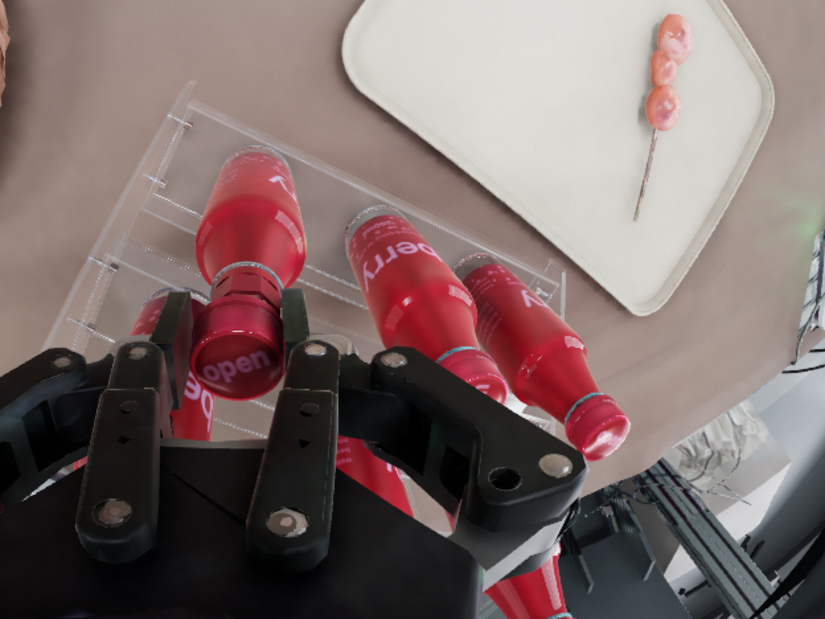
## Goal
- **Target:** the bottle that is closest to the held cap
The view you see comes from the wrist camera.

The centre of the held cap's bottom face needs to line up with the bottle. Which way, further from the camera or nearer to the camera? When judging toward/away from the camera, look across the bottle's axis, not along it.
Nearer
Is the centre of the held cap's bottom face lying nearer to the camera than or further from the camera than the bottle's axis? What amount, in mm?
Further, 2.9 mm
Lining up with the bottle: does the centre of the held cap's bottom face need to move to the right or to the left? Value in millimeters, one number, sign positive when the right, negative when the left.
1.5
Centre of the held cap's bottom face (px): [238, 334]
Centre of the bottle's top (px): [244, 321]
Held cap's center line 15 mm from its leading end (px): [237, 363]
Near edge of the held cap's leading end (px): [242, 294]
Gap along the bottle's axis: 3.3 mm
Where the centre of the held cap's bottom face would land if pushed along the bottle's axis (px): [239, 328]
